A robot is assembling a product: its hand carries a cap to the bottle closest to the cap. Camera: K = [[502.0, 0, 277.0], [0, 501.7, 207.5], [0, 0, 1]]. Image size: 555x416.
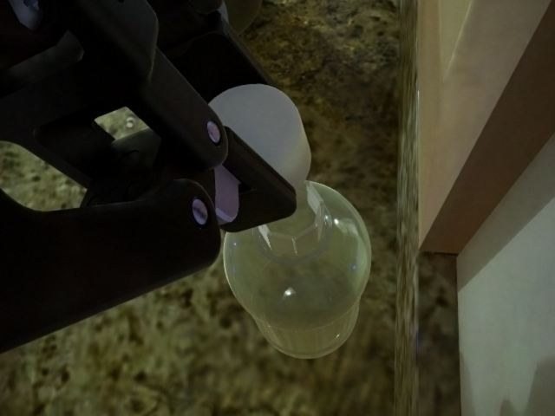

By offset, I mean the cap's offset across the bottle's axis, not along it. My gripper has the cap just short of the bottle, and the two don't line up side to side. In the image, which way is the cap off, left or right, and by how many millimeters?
Left, 5 mm

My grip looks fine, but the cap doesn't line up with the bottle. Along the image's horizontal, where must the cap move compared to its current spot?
To the right of it.

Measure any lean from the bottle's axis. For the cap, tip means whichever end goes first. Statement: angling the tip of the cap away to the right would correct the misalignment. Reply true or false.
false

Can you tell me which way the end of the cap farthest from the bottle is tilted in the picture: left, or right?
Left

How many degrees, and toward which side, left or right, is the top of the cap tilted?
5 degrees, left

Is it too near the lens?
No
